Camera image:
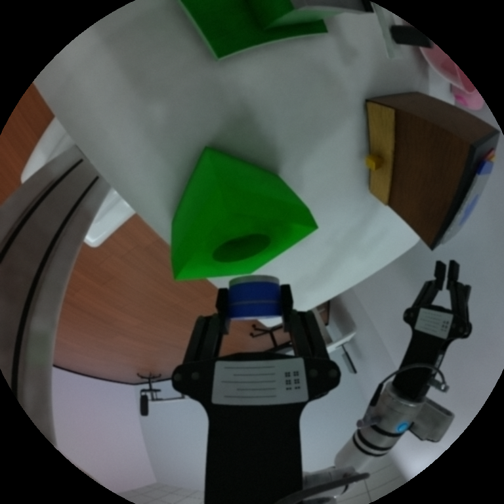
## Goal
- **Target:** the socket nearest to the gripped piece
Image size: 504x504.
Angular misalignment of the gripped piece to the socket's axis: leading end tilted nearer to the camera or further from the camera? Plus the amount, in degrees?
further, 3 degrees

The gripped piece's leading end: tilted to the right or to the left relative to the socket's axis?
right

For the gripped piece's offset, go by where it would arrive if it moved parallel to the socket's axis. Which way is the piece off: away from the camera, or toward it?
away

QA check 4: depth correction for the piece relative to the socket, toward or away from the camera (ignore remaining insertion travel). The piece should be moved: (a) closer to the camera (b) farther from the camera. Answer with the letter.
a

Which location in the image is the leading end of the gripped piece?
(254, 281)

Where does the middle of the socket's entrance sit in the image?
(241, 249)

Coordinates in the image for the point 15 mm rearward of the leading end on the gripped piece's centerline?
(255, 301)

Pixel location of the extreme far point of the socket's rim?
(245, 259)

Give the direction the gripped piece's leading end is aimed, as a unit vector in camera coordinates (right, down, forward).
[-0.04, -0.92, 0.39]

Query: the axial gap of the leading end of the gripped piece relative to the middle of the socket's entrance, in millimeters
22.3 mm

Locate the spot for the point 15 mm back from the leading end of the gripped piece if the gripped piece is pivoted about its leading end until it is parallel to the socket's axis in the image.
(260, 300)

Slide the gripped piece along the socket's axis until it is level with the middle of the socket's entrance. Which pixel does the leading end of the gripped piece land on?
(245, 255)
